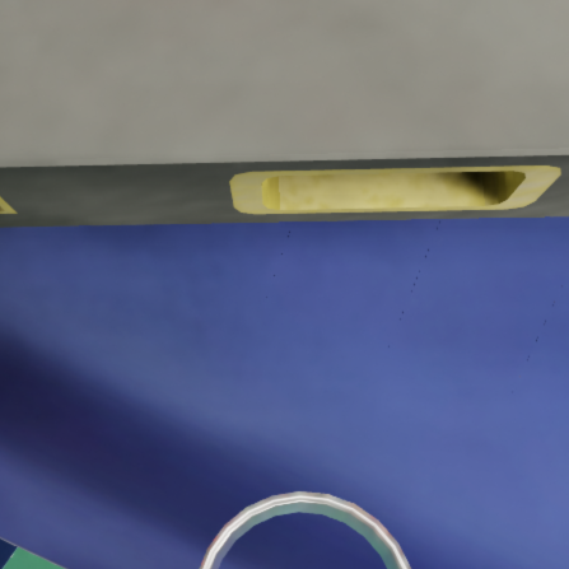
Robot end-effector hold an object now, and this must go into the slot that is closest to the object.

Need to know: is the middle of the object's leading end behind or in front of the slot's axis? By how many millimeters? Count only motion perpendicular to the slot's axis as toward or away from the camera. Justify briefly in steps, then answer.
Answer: Leading end at (299, 496), slot at (388, 191)
Gap along the axis ≈ 29.9 mm
Pushed straight in, it lands at (290, 185)
Its miss has a component of 10.5 px toward the viewer
Scale that way ≈ 2.81 px/mm
Offset = 10.5 / 2.81 = 3.7 mm
So: In front, 3.7 mm
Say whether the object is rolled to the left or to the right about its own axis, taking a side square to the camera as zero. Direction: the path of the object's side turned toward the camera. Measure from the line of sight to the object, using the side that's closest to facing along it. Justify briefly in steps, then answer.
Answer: Across its leading end, its midline runs from (242, 497) to (355, 494)
Square to the camera, that would run from (243, 498) to (355, 494)
So it's rolled about 2° to the right
So: Right
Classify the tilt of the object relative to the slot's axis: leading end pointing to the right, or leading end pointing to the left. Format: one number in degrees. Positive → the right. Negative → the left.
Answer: -2
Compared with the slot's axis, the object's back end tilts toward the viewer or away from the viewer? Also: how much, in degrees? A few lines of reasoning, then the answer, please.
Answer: If it were straight, the object would be seen about 92° from end-on
It's seen about 83° from end-on
Its back end leans 92 - 83 = 9° toward the viewer, so its leading end points away from the viewer
So: Toward, 9 deg
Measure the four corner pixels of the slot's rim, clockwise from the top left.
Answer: (261, 176), (532, 170), (502, 205), (263, 210)
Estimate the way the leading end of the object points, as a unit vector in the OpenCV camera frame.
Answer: [-0.02, -0.90, 0.44]
